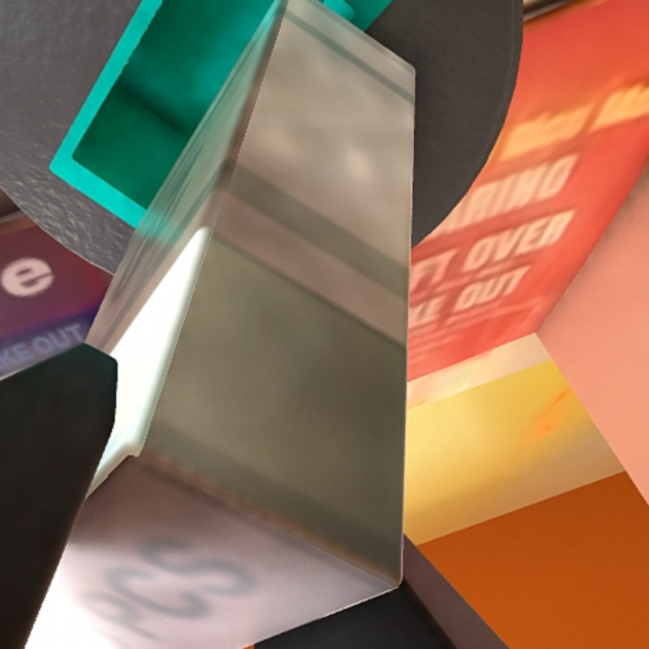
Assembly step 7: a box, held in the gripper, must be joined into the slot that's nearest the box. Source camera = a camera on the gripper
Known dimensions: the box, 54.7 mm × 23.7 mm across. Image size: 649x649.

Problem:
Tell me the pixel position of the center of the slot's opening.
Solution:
[191, 96]
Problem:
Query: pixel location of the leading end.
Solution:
[253, 164]
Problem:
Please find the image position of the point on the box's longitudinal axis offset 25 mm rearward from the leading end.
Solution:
[227, 250]
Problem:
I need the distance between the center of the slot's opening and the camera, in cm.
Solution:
13.7 cm
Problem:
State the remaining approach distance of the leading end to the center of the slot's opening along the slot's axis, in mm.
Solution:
9.5 mm
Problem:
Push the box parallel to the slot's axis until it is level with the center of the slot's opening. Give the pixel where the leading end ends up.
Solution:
[263, 133]
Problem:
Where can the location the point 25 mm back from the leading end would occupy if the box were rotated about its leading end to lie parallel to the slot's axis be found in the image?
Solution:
[221, 257]
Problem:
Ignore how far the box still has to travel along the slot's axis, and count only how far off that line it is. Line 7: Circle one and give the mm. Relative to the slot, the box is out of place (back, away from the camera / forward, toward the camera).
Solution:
Back, away from the camera, 1.2 mm
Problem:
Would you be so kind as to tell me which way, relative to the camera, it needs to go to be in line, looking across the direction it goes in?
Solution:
Toward the camera
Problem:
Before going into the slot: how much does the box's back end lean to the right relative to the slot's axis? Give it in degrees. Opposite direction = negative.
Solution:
+1
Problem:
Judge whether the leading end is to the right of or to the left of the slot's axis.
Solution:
Right
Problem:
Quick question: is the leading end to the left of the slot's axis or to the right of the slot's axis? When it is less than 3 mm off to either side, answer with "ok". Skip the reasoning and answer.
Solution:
Right
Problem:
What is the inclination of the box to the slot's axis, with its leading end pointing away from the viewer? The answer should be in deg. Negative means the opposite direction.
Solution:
+4
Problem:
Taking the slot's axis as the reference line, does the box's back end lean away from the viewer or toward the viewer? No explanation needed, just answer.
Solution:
Toward
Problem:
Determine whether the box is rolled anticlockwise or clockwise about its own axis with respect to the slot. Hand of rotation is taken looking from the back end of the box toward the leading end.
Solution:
Anticlockwise
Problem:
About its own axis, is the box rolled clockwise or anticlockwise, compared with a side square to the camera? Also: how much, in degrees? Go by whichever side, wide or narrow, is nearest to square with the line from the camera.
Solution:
Clockwise, 18 degrees
